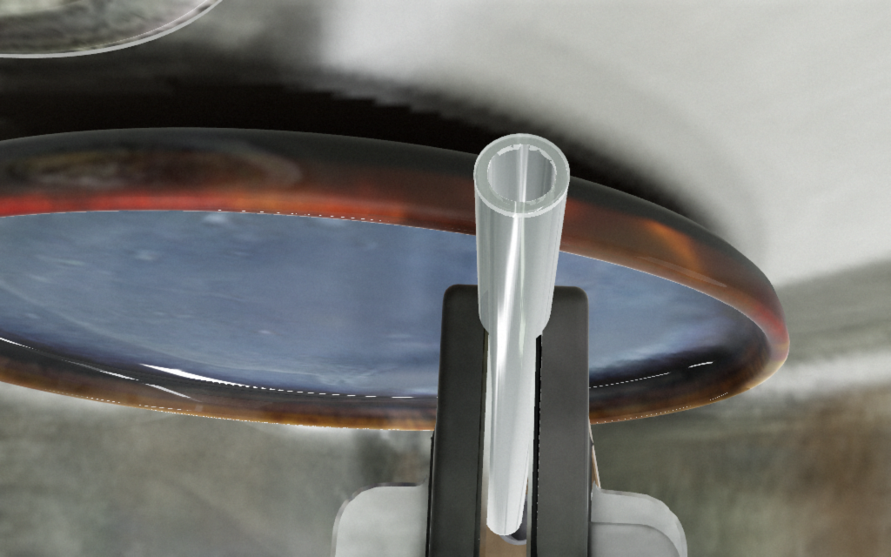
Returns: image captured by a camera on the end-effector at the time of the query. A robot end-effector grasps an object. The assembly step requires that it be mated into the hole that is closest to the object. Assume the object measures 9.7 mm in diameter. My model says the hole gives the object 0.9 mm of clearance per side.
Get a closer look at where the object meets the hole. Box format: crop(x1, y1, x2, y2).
crop(470, 447, 580, 557)
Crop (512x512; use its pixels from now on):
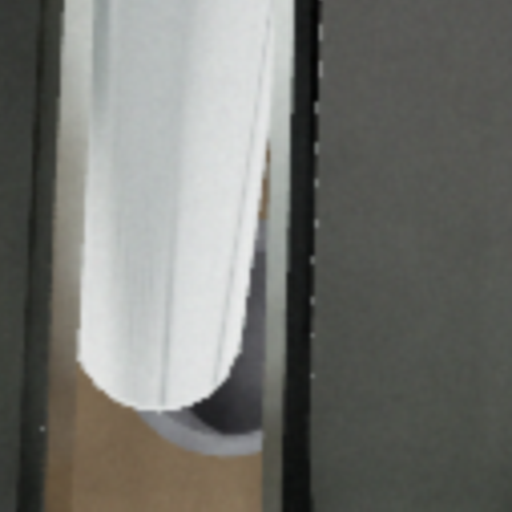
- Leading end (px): (156, 322)
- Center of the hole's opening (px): (224, 333)
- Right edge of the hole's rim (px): (322, 332)
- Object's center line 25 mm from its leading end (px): (162, 216)
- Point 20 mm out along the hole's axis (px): (179, 316)
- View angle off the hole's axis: 7°
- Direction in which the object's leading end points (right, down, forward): [0.05, 0.46, 0.89]

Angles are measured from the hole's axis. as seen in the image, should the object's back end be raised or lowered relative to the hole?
it should be lowered.

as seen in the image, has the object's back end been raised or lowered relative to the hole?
it's been raised.

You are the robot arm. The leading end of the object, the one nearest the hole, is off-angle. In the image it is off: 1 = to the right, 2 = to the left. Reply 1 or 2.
2

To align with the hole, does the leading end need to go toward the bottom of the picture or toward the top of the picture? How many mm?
0 mm
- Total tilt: 13°
